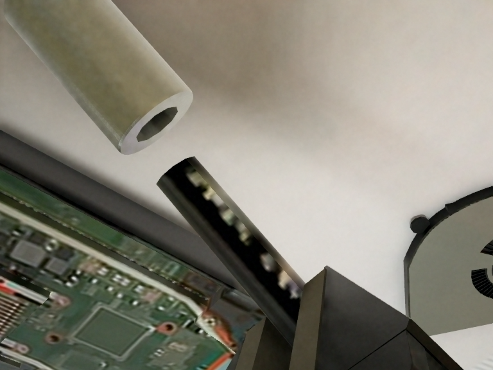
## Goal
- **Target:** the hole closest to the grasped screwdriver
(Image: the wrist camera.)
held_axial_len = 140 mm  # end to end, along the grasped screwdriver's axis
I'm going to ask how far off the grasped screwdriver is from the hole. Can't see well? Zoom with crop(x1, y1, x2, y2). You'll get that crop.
crop(90, 80, 330, 320)
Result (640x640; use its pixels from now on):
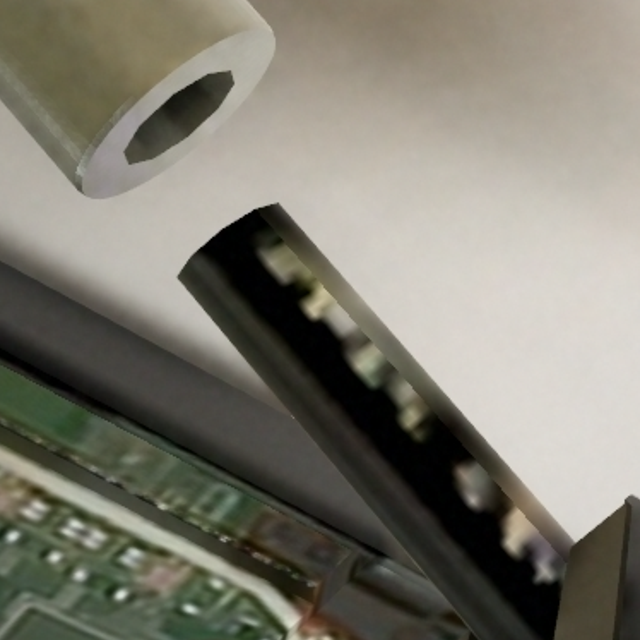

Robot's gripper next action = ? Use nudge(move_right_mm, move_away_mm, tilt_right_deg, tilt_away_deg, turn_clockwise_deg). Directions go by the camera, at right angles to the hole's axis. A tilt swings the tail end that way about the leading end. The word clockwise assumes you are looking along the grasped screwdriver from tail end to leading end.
nudge(3.6, 2.6, 0, -1, 0)
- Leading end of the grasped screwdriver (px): (228, 240)
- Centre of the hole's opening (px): (181, 116)
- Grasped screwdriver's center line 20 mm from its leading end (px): (395, 434)
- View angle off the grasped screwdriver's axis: 78.6°
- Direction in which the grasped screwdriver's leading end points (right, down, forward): [-0.66, -0.75, 0.09]
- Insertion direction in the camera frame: [-0.66, -0.75, 0.10]
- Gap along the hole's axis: 10.9 mm
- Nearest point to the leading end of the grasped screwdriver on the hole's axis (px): (267, 215)
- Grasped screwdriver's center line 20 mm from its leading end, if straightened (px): (396, 433)
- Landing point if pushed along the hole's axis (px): (140, 138)
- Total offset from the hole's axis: 4.5 mm
